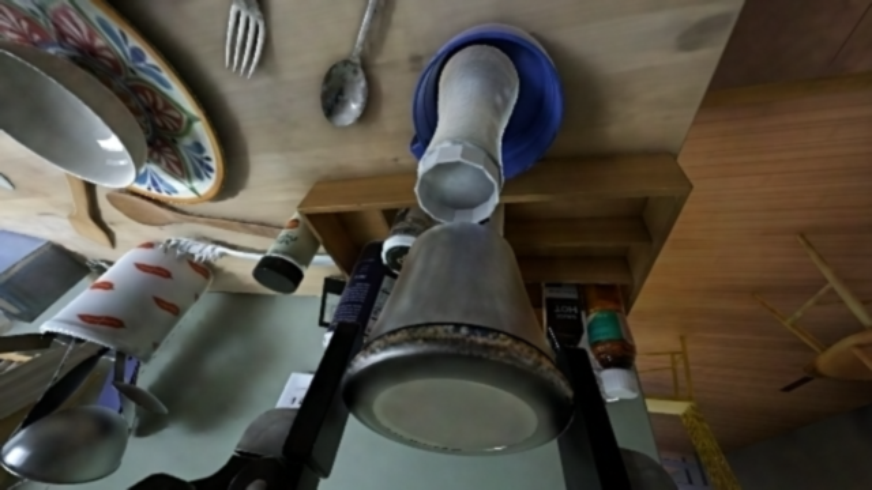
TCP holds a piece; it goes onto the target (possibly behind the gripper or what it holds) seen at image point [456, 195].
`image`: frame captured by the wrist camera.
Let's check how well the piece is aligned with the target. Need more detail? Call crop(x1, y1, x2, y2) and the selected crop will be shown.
crop(280, 80, 680, 480)
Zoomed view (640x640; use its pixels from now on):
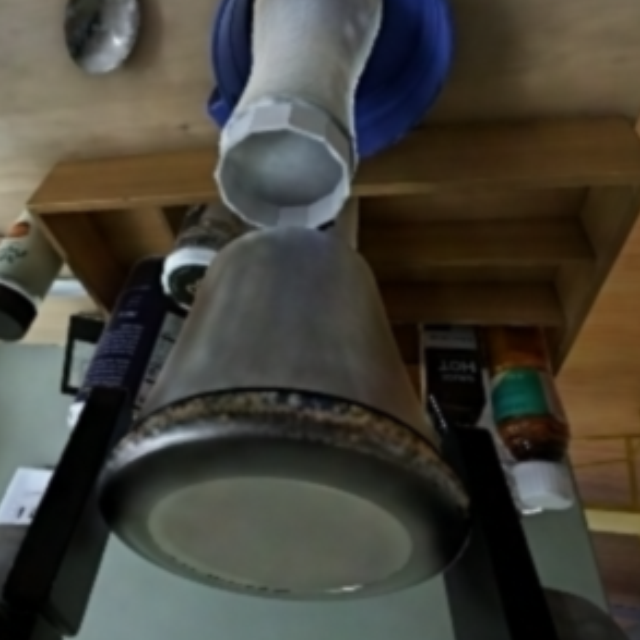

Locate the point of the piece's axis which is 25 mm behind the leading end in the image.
(284, 368)

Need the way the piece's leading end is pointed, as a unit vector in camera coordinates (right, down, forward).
[0.10, -0.61, 0.79]

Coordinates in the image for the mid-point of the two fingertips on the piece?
(283, 404)

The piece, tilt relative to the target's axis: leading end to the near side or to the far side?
far side

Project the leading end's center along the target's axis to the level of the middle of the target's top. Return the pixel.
(302, 204)

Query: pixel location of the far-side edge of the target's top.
(273, 232)

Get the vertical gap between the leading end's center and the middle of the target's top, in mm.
39.7

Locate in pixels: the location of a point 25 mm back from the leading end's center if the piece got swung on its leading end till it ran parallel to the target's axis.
(275, 378)

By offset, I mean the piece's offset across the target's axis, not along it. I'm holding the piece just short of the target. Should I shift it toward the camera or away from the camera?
I should shift it toward the camera.

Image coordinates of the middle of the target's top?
(281, 184)

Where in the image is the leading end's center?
(288, 297)

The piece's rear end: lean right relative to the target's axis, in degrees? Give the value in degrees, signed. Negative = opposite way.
4

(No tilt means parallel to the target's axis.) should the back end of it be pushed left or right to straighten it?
left

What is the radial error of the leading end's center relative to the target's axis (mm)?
10.6
